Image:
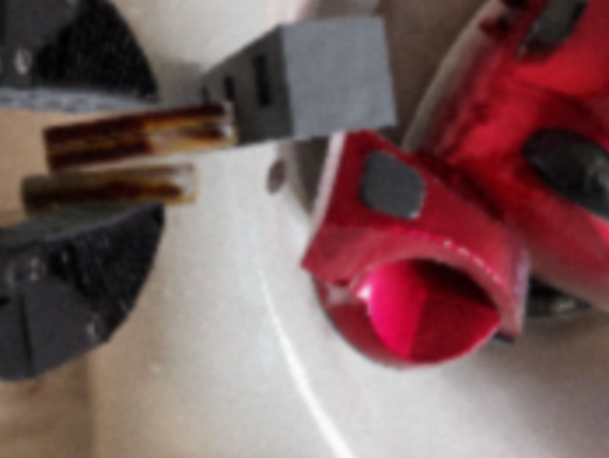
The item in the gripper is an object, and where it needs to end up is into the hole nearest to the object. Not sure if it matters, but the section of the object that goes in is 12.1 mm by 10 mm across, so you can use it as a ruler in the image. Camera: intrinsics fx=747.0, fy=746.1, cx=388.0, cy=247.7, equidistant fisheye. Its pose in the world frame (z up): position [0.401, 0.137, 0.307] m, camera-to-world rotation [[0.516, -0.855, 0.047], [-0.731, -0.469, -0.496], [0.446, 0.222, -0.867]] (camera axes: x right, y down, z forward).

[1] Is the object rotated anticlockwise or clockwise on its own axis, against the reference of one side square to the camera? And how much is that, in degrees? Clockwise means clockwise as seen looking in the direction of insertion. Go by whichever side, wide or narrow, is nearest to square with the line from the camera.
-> Can't tell exactly from this view: probably between 14 deg clockwise and 26 deg anticlockwise. A closer look or another angle would help.

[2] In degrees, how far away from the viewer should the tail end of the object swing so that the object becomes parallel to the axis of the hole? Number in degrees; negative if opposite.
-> -1

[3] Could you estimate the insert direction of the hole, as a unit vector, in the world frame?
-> [0.64, -0.77, 0.00]

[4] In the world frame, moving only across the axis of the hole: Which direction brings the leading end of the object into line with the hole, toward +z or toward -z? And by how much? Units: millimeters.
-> Can't tell exactly from this view: probably between 20.0 mm -z and 2.0 mm -z. I'd look again from closer, or from another side.

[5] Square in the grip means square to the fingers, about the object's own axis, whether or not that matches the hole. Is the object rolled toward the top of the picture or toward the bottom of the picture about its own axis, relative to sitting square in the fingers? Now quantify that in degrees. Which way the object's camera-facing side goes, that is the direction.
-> Unclear from this view: probably between 27 deg up and 12 deg down. A closer look or another angle would help.

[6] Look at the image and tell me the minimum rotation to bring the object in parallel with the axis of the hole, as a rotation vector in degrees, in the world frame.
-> [1, 0, 1]

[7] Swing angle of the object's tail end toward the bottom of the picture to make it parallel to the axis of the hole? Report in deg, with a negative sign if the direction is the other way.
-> 1

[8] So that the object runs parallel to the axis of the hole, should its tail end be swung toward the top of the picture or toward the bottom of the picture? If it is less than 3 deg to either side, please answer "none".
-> none

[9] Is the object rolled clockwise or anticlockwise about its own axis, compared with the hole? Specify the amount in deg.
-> Unclear from this view: probably between 2 deg clockwise and 37 deg anticlockwise. A closer look or another angle would help.

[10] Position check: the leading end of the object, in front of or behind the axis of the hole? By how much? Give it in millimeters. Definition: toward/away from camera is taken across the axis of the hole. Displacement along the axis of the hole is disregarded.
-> Unclear from this view: probably between 23.0 mm in front and 5.0 mm in front. I'd look again from closer, or from another side.

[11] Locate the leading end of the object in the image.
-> [231, 124]

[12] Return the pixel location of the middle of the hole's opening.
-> [230, 95]

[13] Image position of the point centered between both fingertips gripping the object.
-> [118, 155]

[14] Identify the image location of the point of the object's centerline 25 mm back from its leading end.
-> [146, 135]

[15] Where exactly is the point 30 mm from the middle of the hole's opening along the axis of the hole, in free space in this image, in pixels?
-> [130, 109]

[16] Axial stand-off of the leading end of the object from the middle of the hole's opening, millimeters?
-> 2.5 mm

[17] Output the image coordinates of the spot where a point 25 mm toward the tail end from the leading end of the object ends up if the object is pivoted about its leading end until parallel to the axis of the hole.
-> [146, 136]

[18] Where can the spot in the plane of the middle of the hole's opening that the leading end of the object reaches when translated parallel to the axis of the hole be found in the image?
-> [240, 123]
